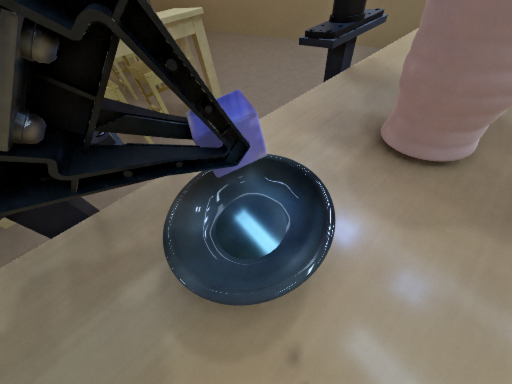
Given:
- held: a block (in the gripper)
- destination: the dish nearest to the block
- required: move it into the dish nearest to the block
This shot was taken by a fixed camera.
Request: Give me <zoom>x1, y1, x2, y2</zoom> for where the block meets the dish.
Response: <zoom>140, 80, 430, 370</zoom>
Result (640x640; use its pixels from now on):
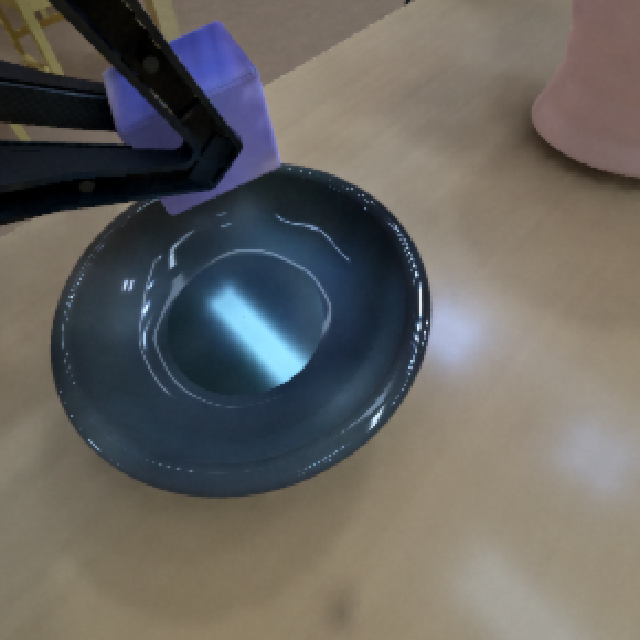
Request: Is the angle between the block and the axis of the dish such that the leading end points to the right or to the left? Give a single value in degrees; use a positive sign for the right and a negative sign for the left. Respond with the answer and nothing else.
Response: 7
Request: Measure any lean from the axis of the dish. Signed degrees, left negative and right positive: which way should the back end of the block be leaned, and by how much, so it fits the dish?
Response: +7°
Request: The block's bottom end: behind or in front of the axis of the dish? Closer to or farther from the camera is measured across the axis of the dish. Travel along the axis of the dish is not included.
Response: behind
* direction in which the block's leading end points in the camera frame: [0.24, 0.56, 0.80]
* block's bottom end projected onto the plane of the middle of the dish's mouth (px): [221, 195]
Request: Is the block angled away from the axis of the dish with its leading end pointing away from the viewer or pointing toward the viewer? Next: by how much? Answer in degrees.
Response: away, 3°
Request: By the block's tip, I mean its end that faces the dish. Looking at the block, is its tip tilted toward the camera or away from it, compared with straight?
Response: away
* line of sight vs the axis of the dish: 37°
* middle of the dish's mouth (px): [232, 279]
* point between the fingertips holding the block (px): [196, 125]
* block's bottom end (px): [213, 162]
